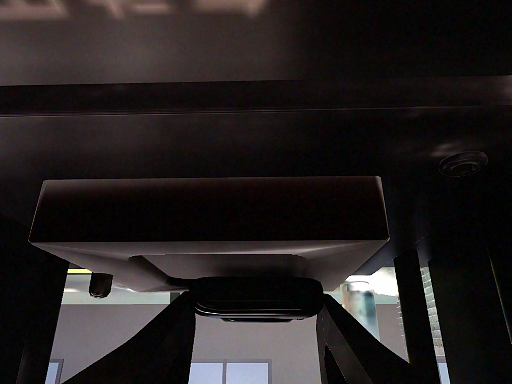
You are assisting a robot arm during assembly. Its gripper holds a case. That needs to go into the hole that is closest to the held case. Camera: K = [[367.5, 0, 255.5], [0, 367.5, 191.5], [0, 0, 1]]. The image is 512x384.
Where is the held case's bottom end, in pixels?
(257, 285)
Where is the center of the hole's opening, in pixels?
(224, 274)
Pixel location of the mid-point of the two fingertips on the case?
(256, 308)
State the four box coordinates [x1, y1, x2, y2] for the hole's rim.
[116, 253, 310, 287]
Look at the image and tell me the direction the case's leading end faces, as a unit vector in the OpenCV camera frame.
[0.01, -0.94, 0.35]
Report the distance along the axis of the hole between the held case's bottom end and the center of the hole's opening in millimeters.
2.0 mm
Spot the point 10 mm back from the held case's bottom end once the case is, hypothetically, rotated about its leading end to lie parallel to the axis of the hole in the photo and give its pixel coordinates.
(257, 317)
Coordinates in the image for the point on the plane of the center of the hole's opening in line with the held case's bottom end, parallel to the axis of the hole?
(257, 278)
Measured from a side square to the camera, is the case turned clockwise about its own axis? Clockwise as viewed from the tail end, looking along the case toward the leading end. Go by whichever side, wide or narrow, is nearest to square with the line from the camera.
no
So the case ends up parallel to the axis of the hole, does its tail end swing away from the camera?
no
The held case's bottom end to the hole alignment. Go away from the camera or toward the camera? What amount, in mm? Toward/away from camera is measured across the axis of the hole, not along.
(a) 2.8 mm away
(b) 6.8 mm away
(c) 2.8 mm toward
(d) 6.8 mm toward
d
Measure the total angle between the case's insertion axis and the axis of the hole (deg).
3.2°
